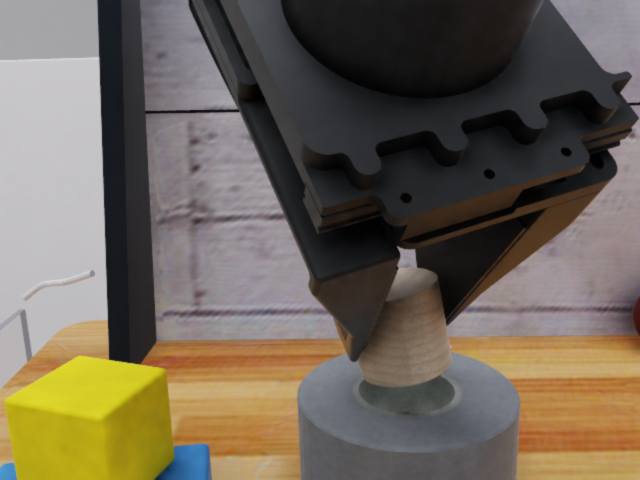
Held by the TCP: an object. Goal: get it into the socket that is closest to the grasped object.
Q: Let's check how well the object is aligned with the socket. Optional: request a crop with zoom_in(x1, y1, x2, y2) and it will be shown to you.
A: zoom_in(300, 260, 520, 480)
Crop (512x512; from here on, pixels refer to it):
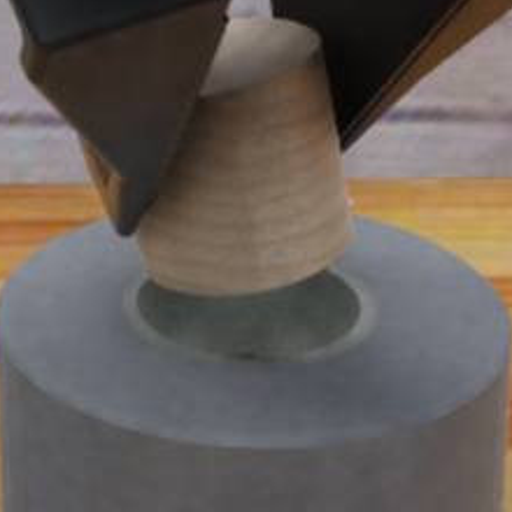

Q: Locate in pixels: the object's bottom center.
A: (246, 244)

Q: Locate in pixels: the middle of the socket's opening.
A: (247, 301)

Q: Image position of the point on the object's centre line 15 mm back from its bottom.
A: (227, 147)

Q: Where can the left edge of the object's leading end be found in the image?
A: (141, 258)

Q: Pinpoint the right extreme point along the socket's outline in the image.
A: (360, 305)

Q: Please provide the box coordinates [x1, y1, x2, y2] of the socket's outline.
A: [136, 252, 360, 357]

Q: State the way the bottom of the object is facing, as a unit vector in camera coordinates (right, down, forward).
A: [0.21, 0.95, 0.24]

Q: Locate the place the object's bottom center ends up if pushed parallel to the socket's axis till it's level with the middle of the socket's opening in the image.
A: (246, 302)

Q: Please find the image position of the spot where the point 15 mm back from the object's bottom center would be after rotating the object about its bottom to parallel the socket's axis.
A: (246, 145)

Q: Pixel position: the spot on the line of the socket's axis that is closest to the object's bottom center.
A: (247, 243)

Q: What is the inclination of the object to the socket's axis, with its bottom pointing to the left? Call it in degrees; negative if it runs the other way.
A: -10

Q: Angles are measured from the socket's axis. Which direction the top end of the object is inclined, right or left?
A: It is inclined to the left.
